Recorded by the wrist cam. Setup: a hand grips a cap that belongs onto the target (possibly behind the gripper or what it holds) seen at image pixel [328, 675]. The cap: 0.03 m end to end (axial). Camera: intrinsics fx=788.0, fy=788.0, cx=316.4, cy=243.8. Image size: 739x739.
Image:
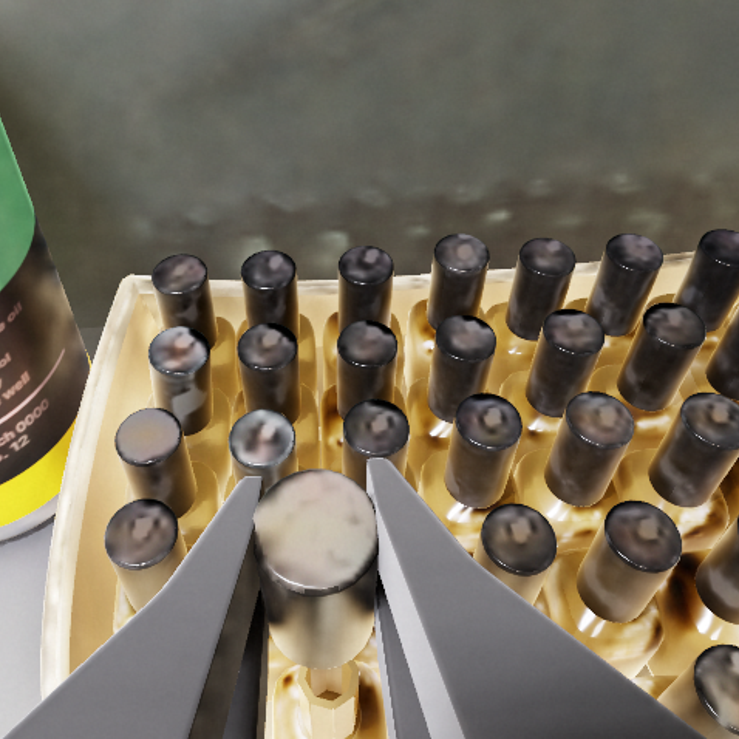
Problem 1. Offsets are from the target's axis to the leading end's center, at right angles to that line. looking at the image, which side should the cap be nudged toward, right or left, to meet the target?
right
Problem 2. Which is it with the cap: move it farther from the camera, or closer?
Move it farther from the camera, 4 mm.
